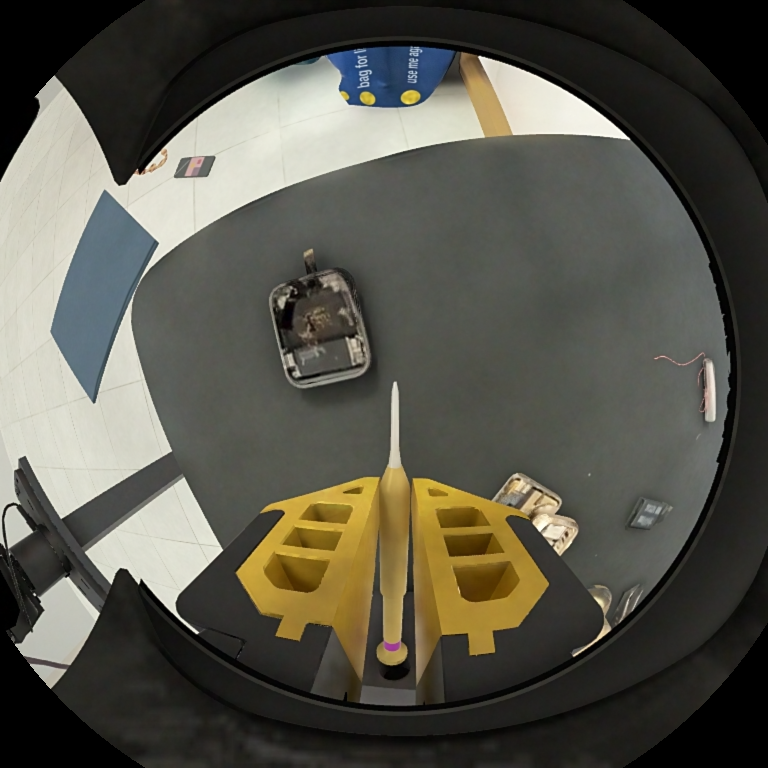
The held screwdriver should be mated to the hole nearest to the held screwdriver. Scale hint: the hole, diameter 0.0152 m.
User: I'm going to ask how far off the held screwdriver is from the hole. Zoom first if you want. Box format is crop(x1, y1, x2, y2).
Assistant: crop(290, 580, 420, 710)
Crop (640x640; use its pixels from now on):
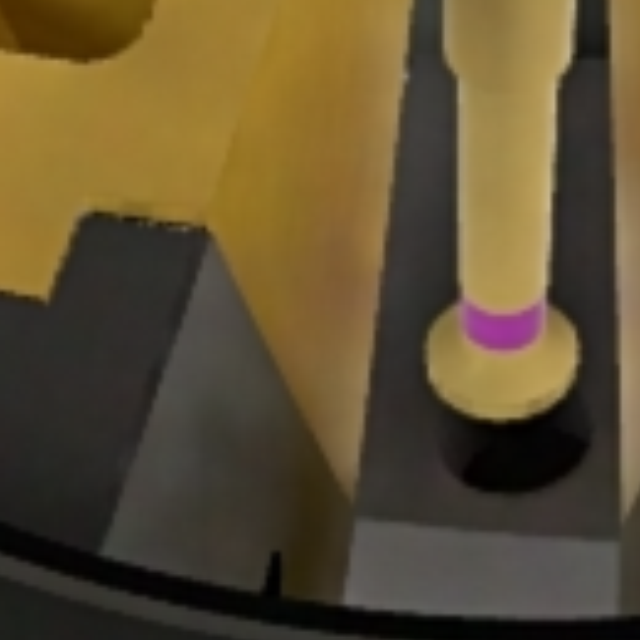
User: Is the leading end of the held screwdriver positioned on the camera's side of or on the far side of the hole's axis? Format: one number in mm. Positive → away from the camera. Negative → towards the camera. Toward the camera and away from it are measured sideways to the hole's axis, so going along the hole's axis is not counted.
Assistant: 3.8
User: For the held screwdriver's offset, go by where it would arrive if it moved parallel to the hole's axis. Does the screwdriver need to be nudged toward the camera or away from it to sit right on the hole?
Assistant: Toward it
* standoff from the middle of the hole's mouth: 7.4 mm
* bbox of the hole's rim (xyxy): [434, 370, 593, 494]
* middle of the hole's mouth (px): [513, 431]
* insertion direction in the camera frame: [0.16, 0.97, 0.17]
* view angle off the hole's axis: 29°
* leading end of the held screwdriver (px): [501, 367]
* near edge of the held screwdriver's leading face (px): [520, 422]
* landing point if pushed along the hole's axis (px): [513, 400]
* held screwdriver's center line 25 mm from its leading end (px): [504, 227]
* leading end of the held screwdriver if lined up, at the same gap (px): [502, 399]
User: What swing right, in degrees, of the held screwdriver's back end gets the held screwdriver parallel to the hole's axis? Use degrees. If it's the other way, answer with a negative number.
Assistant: -9
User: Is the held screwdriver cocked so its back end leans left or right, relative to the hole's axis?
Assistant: right
